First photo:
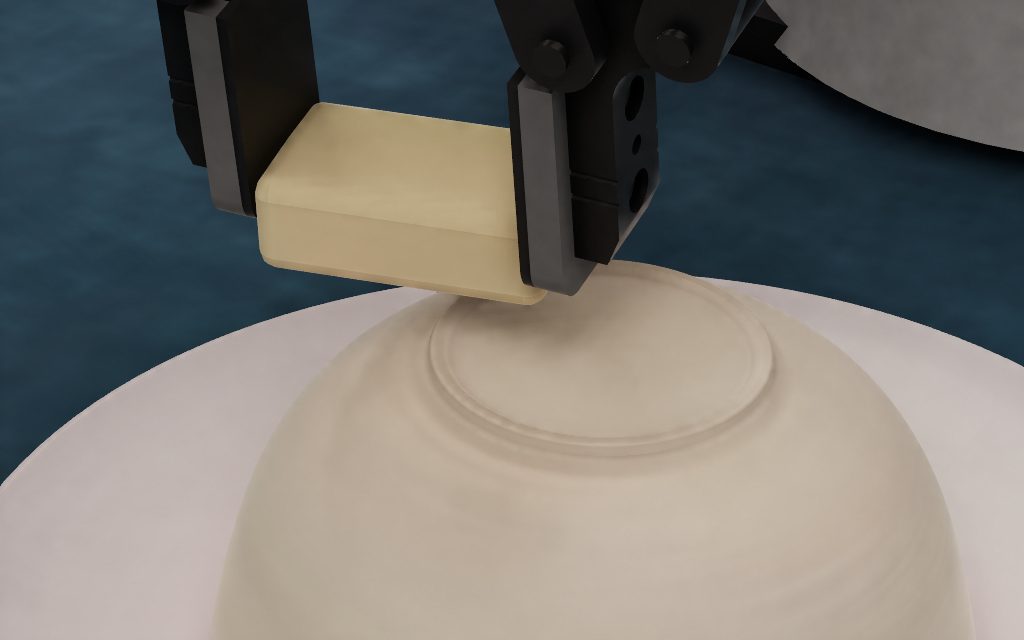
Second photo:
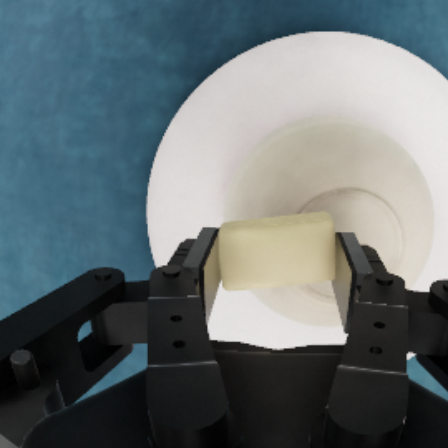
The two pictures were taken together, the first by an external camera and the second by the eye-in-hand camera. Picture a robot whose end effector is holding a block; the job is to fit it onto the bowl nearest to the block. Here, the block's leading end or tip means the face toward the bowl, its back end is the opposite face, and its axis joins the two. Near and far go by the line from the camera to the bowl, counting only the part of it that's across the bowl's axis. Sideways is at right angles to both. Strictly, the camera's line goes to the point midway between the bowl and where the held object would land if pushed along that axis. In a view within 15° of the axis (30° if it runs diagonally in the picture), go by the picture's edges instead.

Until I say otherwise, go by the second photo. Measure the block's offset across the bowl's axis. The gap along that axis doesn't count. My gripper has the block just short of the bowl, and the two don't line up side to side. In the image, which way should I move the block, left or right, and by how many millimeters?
Right, 25.9 mm
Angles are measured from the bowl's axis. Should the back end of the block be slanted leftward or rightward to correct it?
It should be slanted rightward.
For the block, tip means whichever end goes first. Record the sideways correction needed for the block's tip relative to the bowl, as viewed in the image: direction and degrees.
Left, 2°
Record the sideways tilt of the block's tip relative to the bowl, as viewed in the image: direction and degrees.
Right, 2°
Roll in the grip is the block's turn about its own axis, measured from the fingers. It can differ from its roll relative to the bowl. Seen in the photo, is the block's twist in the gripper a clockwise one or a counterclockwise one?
It's a counterclockwise twist.
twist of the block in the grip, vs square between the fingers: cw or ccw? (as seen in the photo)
ccw
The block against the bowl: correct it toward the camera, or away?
away
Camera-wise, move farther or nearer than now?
Farther
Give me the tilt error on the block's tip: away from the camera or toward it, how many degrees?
Toward the camera, 4°
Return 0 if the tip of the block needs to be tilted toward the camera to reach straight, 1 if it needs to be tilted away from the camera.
1
